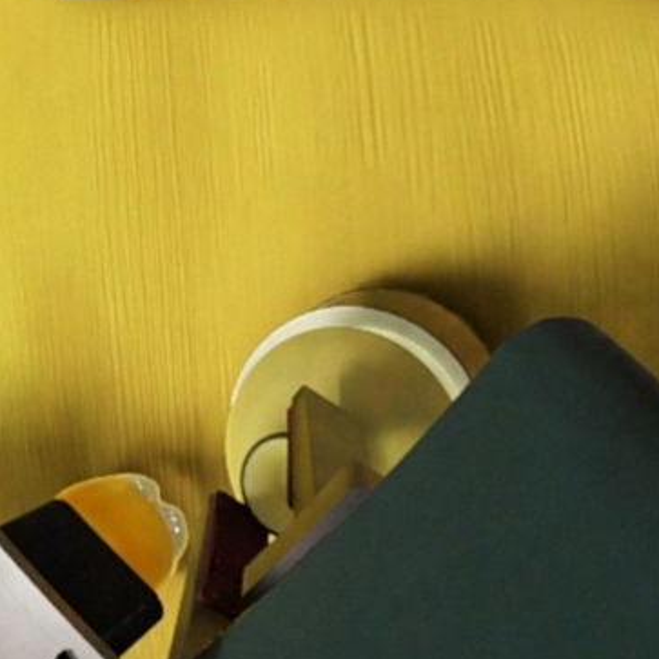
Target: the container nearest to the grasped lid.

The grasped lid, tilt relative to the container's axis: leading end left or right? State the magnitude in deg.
Right, 4°

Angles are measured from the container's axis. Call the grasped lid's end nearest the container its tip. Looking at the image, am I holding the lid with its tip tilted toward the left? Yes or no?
No

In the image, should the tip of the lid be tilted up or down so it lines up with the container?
up

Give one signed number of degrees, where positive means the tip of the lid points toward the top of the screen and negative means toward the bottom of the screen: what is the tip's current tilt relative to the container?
-3

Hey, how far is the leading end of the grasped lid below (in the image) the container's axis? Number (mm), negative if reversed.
-4.8

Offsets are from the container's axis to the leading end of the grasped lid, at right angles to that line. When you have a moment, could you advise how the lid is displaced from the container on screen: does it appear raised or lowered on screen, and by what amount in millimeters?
Raised, 4.8 mm
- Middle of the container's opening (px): [350, 444]
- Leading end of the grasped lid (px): [339, 458]
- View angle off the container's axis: 25°
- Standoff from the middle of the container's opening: 27.2 mm
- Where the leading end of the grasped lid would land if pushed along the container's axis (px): [368, 433]
